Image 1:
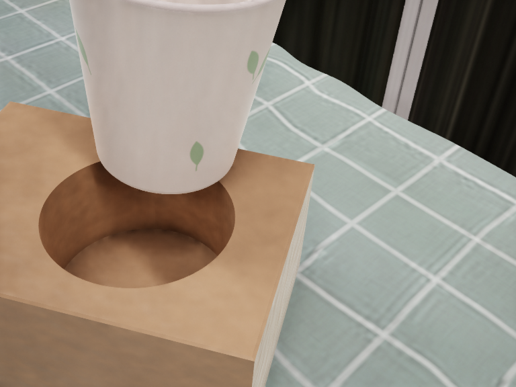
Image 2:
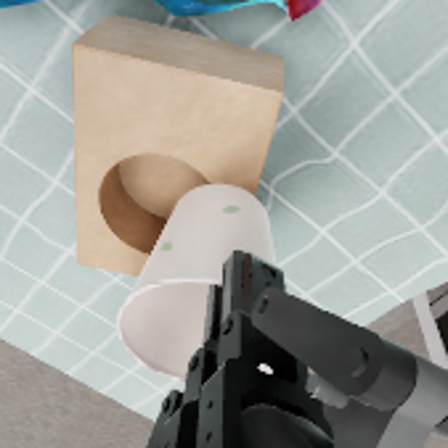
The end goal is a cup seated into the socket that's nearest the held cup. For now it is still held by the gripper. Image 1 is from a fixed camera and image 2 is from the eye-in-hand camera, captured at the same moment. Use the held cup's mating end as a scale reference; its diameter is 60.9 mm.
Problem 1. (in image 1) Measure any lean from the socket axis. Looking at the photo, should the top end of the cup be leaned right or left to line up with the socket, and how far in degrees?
Left, 4°

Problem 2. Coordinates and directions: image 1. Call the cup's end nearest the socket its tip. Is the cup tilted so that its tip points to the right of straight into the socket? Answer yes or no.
no

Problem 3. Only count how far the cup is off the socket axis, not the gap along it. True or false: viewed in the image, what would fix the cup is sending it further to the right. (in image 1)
False

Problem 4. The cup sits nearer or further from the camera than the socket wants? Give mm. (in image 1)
Further, 32 mm.

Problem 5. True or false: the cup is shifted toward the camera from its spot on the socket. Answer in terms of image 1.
False

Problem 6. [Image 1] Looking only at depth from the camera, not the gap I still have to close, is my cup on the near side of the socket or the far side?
It's on the far side.
